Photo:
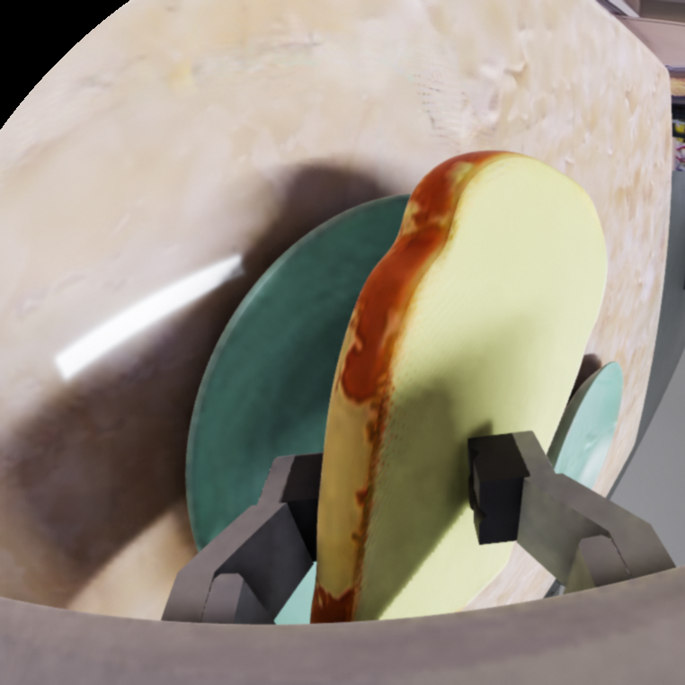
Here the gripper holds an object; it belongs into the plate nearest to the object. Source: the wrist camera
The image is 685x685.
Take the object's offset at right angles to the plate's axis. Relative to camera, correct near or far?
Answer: Far

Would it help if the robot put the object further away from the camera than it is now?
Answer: Yes

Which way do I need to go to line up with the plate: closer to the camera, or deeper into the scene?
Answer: Deeper into the scene.

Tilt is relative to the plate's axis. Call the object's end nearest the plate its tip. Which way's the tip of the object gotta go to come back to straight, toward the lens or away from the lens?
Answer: Away

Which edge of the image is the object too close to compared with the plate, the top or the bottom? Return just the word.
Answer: top

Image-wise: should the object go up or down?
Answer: Down

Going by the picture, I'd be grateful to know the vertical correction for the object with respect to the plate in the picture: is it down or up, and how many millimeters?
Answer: Down, 11 mm
